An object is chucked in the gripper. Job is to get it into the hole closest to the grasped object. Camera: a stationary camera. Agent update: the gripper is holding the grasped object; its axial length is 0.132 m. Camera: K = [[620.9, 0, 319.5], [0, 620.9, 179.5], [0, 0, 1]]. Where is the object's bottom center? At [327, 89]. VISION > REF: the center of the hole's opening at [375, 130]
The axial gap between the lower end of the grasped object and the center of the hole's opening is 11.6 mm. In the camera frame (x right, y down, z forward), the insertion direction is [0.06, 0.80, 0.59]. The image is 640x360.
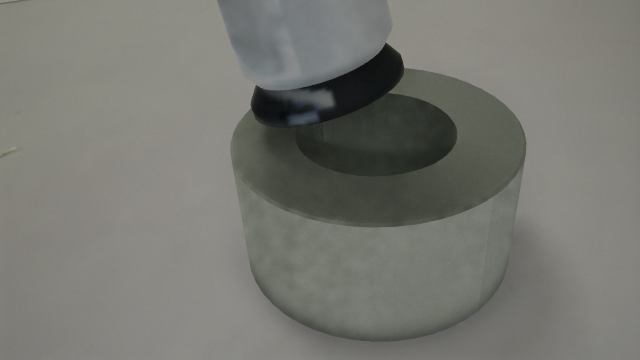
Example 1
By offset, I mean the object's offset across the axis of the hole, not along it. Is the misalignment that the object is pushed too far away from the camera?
Yes
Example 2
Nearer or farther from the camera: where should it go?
nearer
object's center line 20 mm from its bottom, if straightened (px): [323, 20]
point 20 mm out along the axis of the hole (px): [374, 66]
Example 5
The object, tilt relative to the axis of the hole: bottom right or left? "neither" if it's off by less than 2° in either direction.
right
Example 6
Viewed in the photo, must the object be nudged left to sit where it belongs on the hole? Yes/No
No
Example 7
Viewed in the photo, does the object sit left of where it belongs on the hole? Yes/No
Yes
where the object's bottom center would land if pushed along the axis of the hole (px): [329, 124]
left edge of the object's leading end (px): [254, 109]
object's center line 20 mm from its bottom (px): [305, 20]
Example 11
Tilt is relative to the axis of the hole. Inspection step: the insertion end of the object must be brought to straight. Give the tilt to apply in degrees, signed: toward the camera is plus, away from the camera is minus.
-6°
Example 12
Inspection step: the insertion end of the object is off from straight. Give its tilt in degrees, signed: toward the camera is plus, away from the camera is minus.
6°
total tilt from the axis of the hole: 15°
